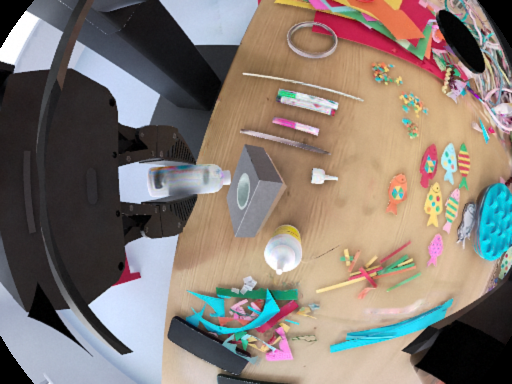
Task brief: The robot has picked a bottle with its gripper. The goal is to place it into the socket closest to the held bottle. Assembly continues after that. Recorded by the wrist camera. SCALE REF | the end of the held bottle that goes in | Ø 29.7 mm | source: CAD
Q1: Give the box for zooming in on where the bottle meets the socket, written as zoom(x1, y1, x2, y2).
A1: zoom(130, 110, 280, 260)
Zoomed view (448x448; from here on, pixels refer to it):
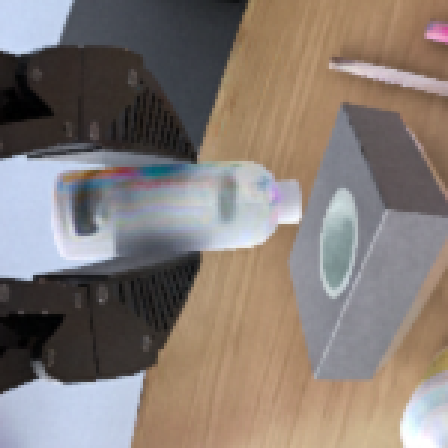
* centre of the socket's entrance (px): (337, 242)
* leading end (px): (296, 201)
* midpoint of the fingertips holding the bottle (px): (164, 209)
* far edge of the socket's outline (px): (322, 239)
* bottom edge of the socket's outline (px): (332, 288)
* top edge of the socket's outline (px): (342, 197)
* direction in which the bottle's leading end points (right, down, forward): [0.94, -0.07, 0.34]
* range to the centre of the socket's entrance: 21.3 cm
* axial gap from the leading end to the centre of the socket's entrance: 12.7 mm
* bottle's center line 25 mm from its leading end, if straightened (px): (229, 193)
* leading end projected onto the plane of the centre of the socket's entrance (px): (328, 205)
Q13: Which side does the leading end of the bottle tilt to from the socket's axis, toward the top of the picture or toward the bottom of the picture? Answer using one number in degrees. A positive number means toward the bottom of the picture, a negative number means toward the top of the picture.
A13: -9
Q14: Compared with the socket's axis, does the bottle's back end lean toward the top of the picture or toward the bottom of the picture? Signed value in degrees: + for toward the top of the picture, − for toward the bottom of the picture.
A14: -9
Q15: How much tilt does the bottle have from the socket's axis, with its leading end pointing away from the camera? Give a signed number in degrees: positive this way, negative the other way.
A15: -3
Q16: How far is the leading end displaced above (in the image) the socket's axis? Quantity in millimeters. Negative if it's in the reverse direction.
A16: 13.1
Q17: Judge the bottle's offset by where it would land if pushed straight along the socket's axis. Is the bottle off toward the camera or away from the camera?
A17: away from the camera
